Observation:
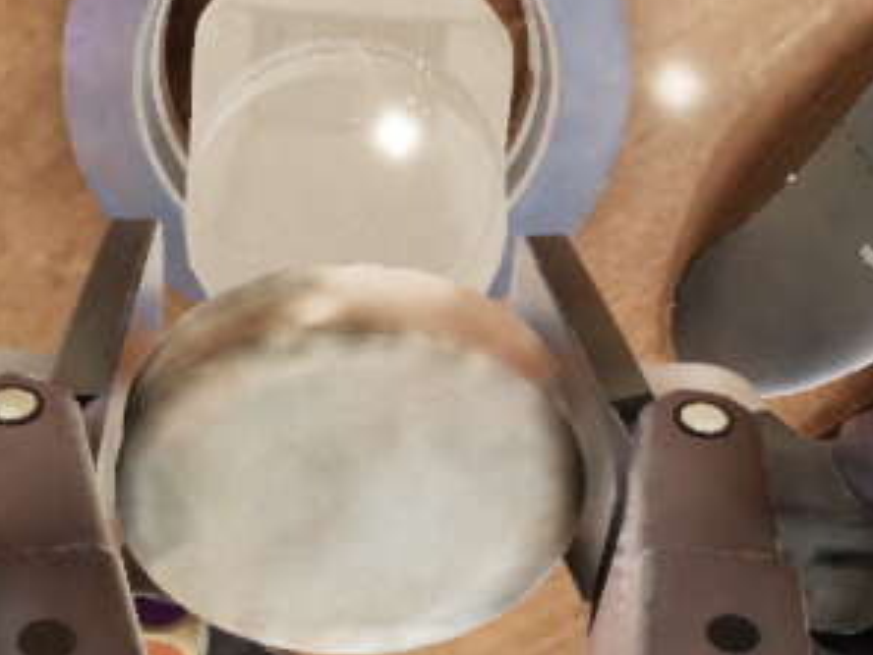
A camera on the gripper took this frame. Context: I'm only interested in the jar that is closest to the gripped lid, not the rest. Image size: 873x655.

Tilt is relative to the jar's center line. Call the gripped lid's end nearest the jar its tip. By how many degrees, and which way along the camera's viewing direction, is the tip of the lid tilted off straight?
6° toward the camera

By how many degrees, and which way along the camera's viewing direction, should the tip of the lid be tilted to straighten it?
6° away from the camera

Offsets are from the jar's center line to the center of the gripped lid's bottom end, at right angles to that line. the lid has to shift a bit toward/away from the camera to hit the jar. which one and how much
toward, 16.6 mm
